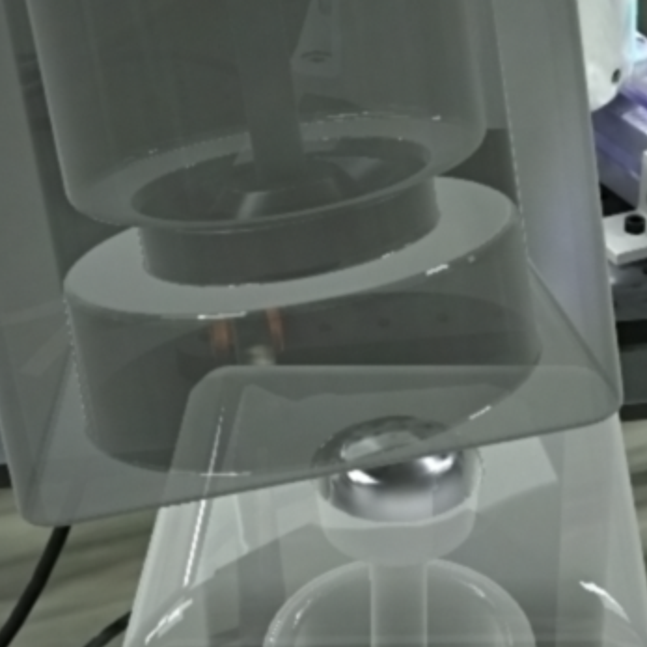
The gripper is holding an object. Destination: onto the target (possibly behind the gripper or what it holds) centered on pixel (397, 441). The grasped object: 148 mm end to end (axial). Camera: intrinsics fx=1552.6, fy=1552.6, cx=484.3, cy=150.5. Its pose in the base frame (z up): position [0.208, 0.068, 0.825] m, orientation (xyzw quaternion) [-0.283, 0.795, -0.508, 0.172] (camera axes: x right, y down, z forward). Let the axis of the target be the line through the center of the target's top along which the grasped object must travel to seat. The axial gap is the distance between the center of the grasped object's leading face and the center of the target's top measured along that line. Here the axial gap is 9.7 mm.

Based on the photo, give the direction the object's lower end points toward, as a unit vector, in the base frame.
[-0.24, 0.07, -0.97]

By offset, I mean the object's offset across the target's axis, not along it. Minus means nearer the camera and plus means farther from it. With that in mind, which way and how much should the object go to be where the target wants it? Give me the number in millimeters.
+2 mm

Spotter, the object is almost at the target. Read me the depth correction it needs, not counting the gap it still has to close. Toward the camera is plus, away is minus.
-2 mm

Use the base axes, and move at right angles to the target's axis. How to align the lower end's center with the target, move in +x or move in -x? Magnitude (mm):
-x, 4 mm

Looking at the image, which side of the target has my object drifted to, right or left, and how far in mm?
Left, 7 mm

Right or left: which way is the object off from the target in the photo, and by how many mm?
Left, 7 mm

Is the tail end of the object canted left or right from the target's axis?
Left

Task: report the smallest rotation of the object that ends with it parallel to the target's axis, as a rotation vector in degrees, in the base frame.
[-4, -14, 0]

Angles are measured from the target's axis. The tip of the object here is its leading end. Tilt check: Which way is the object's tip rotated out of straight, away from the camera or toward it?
The tip is rotated 12.3° toward the camera.

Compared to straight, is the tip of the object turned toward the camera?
Yes

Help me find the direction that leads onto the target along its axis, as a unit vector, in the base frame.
[0.00, 0.00, -1.00]

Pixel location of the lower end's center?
[315, 371]

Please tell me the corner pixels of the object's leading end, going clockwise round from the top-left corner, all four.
[74, 333], [521, 254], [634, 422], [15, 541]

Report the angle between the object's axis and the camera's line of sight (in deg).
69.5°

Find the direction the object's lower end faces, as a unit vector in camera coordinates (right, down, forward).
[0.13, 0.96, 0.23]

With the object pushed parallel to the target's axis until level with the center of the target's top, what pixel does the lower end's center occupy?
[318, 460]

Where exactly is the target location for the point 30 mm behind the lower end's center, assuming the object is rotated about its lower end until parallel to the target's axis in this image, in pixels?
[303, 61]
